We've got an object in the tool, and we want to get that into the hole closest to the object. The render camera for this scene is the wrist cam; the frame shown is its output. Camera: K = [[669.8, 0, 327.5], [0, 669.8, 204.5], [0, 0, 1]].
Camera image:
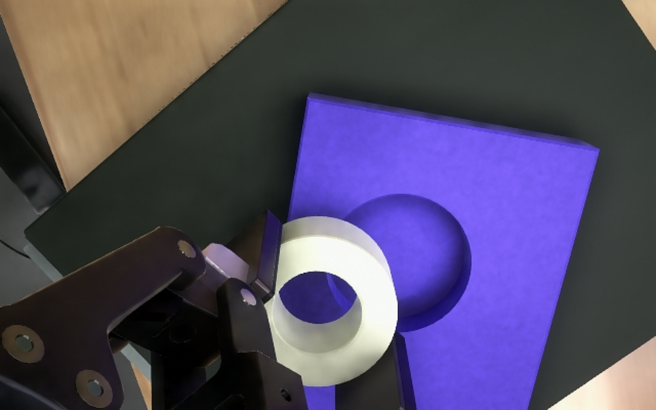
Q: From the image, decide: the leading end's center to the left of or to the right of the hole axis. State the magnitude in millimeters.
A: Left, 25.0 mm

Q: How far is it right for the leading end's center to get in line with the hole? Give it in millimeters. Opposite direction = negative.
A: 25.0
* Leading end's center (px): (318, 286)
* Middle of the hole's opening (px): (398, 265)
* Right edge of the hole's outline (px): (472, 258)
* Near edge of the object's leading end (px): (310, 215)
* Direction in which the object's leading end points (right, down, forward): [0.01, -0.25, 0.97]
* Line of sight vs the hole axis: 20 deg
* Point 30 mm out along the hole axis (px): (408, 302)
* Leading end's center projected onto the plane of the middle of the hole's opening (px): (319, 270)
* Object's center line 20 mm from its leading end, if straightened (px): (316, 314)
